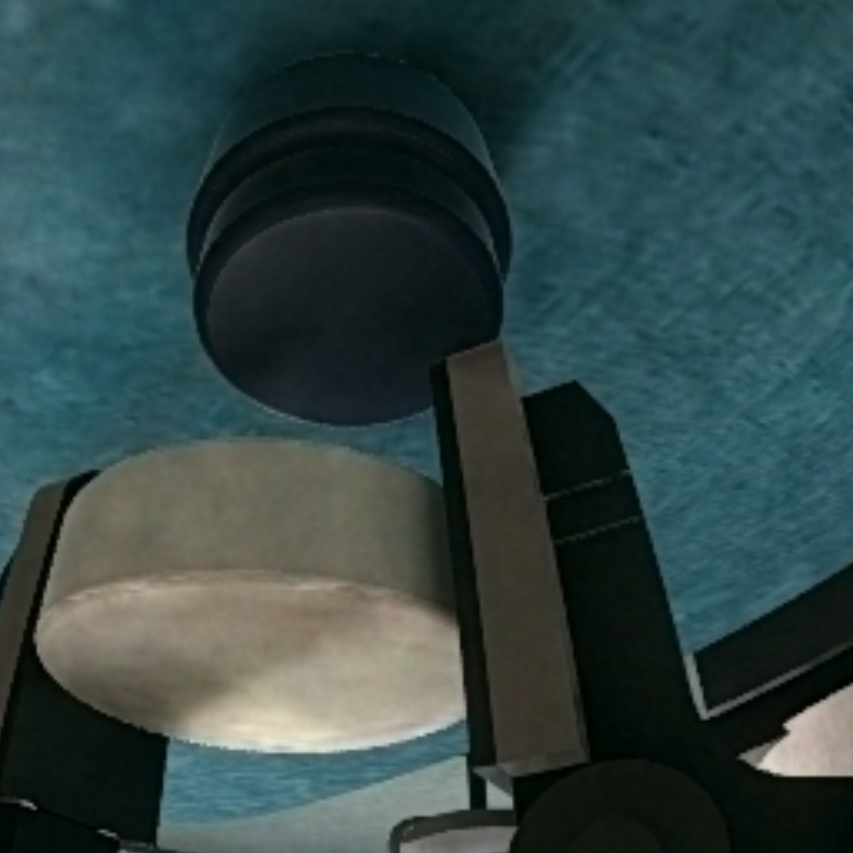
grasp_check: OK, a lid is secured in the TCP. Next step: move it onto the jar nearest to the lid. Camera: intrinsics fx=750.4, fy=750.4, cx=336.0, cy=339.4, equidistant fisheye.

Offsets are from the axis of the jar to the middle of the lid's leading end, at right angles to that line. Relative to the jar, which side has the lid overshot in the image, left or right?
Left
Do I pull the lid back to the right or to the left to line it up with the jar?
right
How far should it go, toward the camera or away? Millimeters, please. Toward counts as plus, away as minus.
+8 mm
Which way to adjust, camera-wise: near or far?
Near.
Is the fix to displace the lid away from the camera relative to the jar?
No
